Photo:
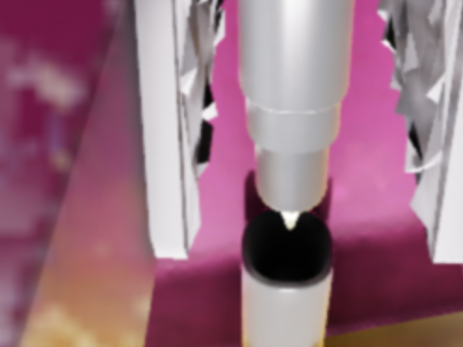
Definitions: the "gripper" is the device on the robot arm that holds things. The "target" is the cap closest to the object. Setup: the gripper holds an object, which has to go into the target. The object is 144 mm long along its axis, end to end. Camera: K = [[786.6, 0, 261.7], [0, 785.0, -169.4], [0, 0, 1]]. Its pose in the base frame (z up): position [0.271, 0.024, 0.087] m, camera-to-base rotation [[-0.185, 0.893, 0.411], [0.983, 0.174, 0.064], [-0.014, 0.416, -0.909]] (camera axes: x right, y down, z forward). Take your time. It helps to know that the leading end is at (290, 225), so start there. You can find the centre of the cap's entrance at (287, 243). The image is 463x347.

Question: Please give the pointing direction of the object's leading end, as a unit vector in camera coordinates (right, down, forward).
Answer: [0.00, 0.90, 0.44]
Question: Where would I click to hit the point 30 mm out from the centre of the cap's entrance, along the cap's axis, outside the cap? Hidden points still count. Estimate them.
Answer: (296, 85)
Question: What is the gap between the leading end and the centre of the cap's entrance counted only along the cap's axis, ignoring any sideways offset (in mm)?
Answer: 1
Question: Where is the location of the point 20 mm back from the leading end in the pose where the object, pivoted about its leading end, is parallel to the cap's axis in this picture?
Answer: (295, 124)
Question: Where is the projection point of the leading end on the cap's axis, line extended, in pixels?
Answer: (288, 239)
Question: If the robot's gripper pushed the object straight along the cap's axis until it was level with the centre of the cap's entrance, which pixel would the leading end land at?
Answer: (289, 229)
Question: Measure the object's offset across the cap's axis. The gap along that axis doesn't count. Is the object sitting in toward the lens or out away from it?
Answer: out
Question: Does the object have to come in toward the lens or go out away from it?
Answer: in
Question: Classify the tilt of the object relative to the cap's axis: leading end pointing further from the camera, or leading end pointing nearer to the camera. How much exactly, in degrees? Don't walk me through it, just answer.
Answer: 1° further
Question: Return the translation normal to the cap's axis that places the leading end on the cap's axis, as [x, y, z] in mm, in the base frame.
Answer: [0.1, -0.3, 2.3]
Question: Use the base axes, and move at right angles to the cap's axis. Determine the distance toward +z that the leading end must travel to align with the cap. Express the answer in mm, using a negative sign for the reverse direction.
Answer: 2
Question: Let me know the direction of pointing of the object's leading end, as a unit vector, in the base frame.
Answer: [0.98, 0.18, -0.02]
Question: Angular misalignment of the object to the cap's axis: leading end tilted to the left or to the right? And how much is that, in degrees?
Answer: 1° right
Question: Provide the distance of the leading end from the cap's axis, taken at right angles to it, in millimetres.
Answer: 2
